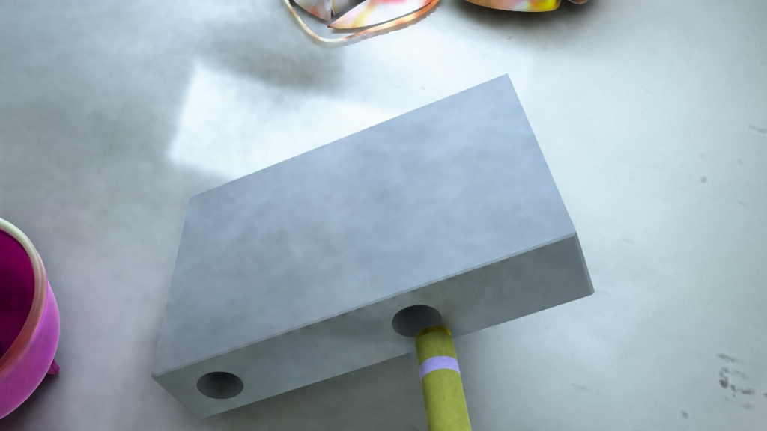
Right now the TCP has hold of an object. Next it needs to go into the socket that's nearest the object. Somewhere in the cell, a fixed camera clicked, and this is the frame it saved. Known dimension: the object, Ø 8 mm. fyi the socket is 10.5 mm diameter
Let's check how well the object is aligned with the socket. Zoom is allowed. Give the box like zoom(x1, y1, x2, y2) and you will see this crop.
zoom(330, 240, 510, 420)
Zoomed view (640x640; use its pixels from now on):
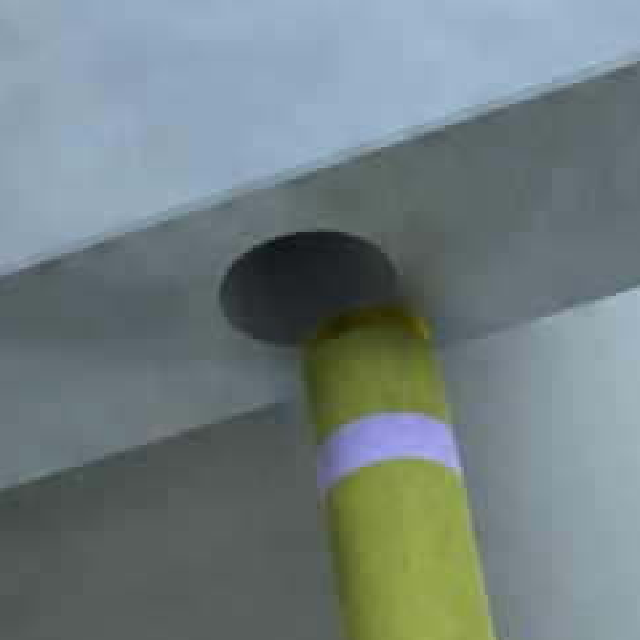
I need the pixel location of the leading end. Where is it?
[365, 339]
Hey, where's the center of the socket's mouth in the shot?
[307, 289]
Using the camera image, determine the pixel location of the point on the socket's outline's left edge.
[219, 303]
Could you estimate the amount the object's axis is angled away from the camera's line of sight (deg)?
53 degrees
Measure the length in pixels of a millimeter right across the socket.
17.1
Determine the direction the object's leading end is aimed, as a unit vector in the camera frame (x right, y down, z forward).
[-0.09, -0.67, 0.73]
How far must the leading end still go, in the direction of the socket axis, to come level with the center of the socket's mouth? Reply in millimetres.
0 mm
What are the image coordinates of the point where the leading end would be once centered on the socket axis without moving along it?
[308, 294]
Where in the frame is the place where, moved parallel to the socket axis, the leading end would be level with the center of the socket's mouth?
[364, 334]
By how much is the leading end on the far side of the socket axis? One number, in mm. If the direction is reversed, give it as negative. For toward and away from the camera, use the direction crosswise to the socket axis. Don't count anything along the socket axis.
5
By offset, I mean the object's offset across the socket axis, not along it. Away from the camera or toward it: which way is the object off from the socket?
away
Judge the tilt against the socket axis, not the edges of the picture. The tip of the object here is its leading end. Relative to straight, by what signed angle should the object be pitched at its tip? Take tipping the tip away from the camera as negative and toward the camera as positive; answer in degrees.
-2°
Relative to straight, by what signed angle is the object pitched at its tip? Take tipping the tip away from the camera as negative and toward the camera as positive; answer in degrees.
+2°
